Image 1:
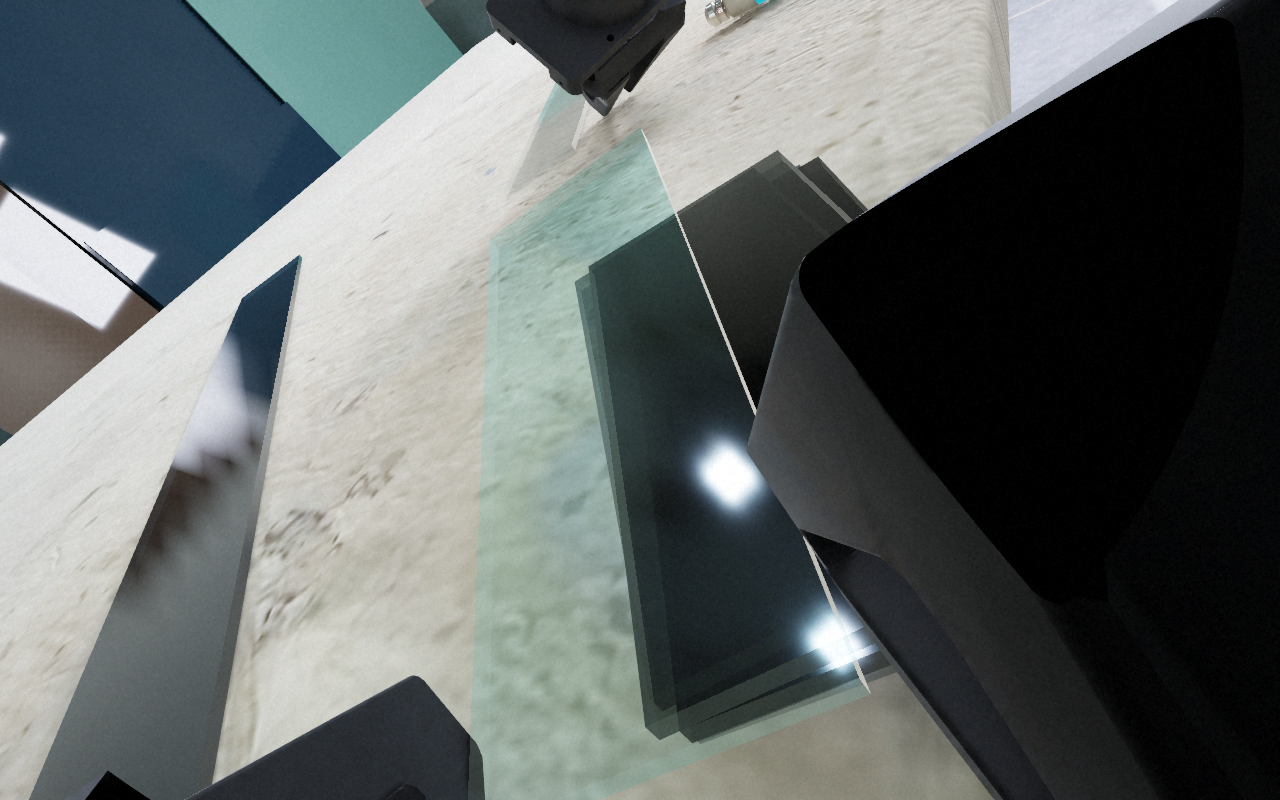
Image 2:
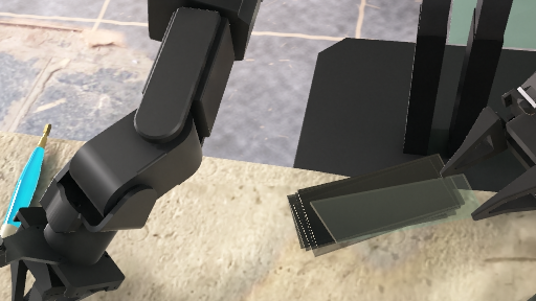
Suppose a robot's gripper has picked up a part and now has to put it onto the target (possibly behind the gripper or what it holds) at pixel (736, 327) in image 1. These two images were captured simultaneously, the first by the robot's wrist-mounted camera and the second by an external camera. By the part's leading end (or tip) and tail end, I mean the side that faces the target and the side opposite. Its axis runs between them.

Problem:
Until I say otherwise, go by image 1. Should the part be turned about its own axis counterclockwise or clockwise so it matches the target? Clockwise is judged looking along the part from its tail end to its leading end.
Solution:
Counterclockwise

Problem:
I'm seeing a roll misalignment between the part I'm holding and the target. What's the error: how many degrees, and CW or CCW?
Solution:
2.0° CW

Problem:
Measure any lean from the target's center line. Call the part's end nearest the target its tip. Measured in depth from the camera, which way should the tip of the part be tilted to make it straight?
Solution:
Toward the camera

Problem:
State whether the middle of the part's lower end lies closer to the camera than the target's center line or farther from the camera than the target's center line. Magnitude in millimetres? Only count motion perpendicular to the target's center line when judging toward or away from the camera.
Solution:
2.6 mm closer

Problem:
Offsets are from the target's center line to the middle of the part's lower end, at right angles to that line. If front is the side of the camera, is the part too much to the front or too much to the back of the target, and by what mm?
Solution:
Too much to the front, 2.6 mm.

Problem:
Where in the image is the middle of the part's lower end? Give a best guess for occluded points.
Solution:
(598, 354)

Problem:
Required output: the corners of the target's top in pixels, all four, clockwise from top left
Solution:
(587, 267), (778, 148), (1155, 496), (642, 732)

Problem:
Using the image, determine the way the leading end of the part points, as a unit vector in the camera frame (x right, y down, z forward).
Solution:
[0.48, 0.63, 0.61]

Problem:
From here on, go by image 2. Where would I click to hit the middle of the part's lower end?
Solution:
(396, 209)

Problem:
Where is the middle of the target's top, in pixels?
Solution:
(380, 197)

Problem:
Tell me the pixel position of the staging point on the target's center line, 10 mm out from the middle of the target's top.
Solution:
(380, 192)

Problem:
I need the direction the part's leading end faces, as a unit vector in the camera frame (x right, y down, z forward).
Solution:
[-0.02, 0.63, 0.77]

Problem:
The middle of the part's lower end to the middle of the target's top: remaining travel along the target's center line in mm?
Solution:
13.6 mm

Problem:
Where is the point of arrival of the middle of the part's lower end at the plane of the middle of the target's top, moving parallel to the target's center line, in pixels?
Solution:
(395, 216)

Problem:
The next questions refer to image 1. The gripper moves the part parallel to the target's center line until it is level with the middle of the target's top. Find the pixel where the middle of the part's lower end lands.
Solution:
(634, 402)
